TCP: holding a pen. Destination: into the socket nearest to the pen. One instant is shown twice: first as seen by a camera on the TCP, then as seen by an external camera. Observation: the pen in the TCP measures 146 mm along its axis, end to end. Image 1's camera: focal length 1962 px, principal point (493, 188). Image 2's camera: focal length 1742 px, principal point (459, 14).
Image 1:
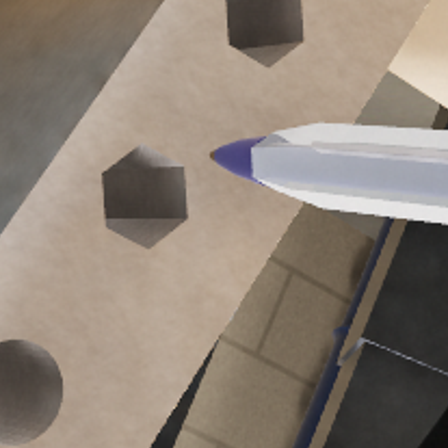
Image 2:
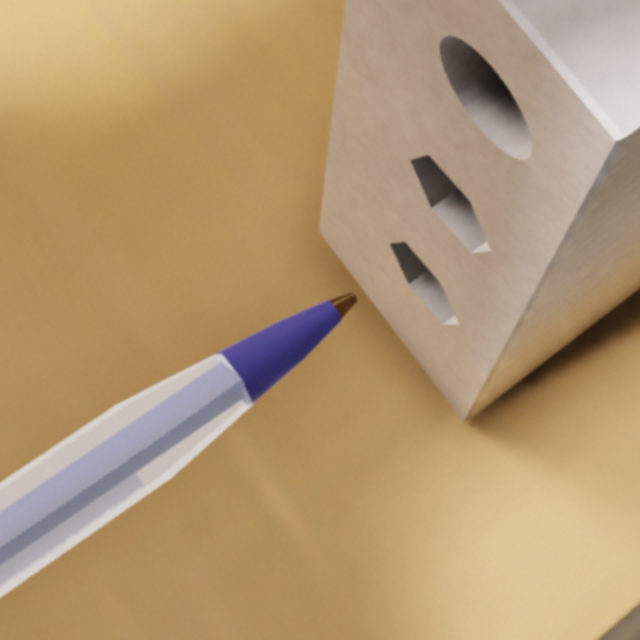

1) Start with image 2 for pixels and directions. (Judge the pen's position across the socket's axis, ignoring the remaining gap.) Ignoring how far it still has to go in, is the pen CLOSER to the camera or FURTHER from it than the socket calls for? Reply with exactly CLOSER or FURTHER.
FURTHER

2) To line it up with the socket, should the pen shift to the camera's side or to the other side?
the camera's side

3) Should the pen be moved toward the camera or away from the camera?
toward the camera

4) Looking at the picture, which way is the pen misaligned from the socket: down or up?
Down

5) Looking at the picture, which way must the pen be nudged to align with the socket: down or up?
Up

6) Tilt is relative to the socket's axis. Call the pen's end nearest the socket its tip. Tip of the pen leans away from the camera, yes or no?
Yes
